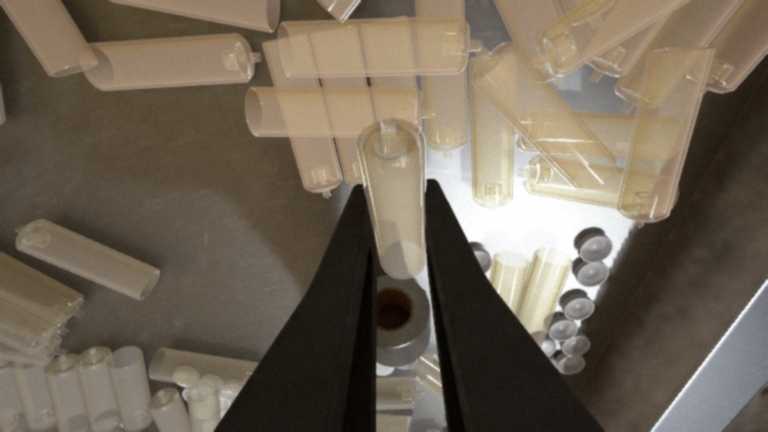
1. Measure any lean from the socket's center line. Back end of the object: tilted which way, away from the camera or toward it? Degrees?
Toward the camera, 4°
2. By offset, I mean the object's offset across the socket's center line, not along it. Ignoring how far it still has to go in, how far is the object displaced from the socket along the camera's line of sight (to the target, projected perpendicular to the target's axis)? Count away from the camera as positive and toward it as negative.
+3.3 mm
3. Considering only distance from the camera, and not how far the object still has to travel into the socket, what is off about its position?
It is too far from the camera
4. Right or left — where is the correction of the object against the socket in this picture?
Left
